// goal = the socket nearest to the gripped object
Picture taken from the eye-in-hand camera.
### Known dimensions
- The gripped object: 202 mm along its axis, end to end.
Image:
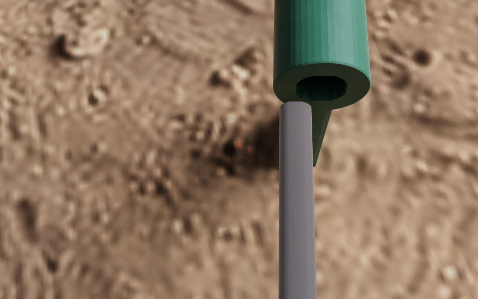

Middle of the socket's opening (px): [321, 88]
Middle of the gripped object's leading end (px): [295, 109]
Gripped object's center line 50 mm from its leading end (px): [297, 279]
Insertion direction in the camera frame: [0.04, -0.92, 0.39]
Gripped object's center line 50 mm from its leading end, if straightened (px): [295, 282]
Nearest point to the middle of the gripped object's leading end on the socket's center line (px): [321, 111]
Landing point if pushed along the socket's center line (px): [295, 87]

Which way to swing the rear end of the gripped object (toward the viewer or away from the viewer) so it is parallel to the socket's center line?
Away

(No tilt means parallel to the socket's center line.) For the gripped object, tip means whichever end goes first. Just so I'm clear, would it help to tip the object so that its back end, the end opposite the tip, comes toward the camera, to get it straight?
No

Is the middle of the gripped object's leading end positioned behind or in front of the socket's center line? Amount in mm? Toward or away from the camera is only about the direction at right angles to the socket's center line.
In front, 2 mm

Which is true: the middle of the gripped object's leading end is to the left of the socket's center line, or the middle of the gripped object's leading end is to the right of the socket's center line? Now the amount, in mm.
Left, 8 mm

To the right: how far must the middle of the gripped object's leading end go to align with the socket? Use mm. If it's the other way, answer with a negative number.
8
